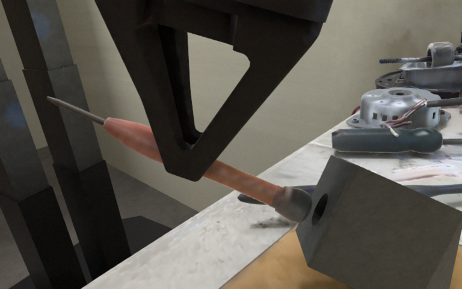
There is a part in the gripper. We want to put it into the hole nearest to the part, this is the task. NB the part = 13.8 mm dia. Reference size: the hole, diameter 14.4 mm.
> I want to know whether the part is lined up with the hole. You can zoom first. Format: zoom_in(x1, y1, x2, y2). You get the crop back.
zoom_in(190, 129, 350, 289)
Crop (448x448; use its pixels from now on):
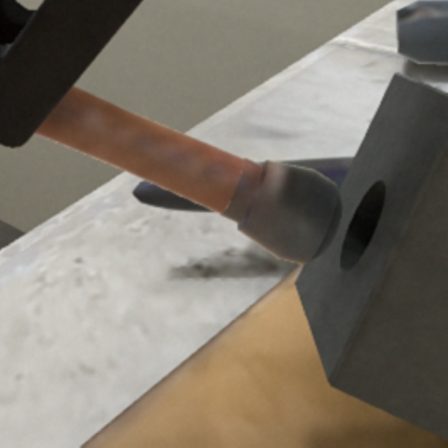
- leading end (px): (330, 228)
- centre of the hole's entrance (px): (362, 225)
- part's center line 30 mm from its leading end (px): (142, 147)
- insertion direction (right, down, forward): [0.91, 0.41, -0.05]
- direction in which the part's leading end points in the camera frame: [0.92, 0.39, -0.05]
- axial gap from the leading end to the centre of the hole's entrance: 4.1 mm
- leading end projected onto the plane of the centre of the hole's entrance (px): (356, 240)
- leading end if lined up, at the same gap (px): (336, 213)

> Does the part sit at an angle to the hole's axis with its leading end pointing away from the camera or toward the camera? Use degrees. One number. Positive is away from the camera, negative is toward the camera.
0.2
